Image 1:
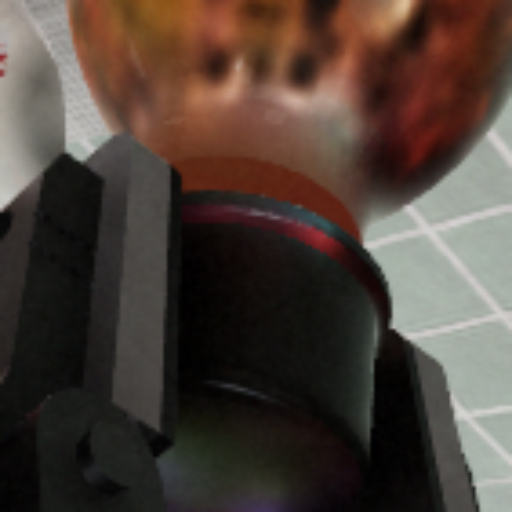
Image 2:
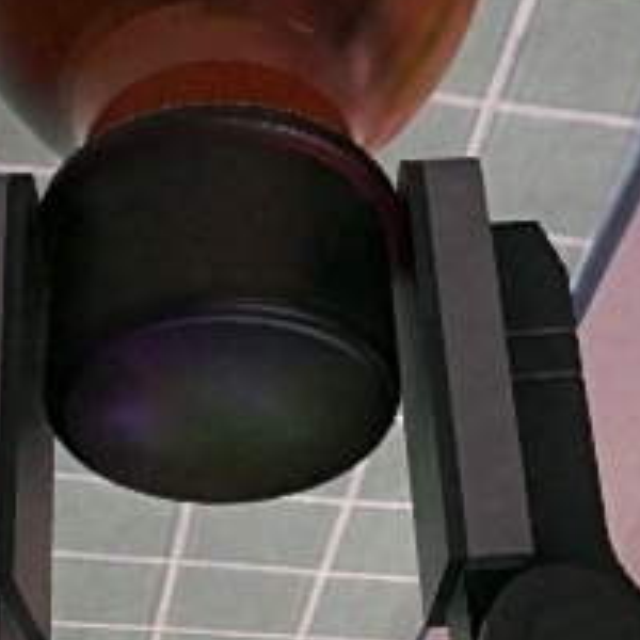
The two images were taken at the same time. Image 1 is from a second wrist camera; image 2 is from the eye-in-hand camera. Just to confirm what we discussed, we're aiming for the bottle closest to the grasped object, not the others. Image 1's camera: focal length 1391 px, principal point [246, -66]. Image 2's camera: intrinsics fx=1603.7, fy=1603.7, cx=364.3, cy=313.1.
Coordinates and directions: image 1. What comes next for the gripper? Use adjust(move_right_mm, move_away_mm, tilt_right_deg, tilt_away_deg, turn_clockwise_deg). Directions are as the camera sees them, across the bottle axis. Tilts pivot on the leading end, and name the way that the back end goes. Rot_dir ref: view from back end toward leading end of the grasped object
adjust(-0.3, 0.4, -3, 3, 0)
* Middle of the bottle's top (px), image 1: [245, 233]
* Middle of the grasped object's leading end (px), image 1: [235, 293]
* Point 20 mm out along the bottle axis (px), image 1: [209, 394]
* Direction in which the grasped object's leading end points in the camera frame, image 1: [0.12, -0.62, 0.77]
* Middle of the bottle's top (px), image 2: [221, 169]
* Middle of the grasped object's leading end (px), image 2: [222, 232]
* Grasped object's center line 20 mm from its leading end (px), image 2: [224, 408]
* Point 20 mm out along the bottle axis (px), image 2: [225, 322]
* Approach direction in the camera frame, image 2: [-0.08, -0.73, 0.68]
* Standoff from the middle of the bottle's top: 8.2 mm
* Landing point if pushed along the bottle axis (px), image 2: [220, 173]
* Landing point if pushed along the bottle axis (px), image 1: [248, 231]
